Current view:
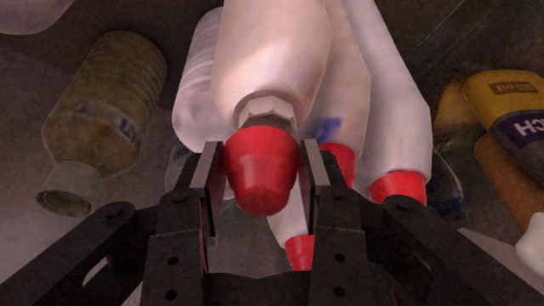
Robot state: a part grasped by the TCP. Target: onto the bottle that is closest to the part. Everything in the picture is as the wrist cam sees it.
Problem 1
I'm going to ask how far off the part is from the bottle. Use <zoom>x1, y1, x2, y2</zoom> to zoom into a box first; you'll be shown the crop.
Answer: <zoom>170, 80, 350, 260</zoom>
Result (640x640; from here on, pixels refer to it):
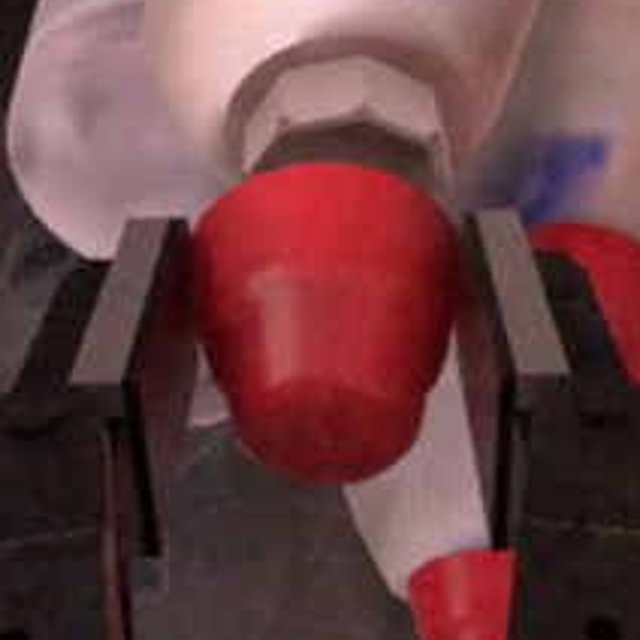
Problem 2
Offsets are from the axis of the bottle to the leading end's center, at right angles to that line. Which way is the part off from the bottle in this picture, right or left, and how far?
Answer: Left, 3 mm
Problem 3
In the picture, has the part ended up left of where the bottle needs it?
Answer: Yes
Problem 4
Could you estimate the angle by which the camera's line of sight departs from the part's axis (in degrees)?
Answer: 44°
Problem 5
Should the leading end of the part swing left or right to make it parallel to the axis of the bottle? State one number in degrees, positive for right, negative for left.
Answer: 0
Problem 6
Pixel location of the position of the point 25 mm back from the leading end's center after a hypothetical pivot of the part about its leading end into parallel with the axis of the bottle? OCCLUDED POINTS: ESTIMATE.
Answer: (325, 429)
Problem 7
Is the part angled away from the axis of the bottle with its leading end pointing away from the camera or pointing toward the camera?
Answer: away
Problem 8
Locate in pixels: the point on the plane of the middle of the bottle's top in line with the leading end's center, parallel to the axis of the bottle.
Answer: (325, 190)
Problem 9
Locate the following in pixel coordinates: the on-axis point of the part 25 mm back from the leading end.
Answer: (327, 418)
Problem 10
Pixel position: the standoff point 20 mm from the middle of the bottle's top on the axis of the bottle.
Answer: (352, 305)
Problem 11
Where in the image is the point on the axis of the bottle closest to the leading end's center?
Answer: (351, 265)
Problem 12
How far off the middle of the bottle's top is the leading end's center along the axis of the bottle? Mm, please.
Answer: 13 mm
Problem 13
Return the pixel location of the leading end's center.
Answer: (325, 264)
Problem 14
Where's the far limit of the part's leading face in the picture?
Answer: (327, 356)
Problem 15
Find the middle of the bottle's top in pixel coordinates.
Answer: (349, 191)
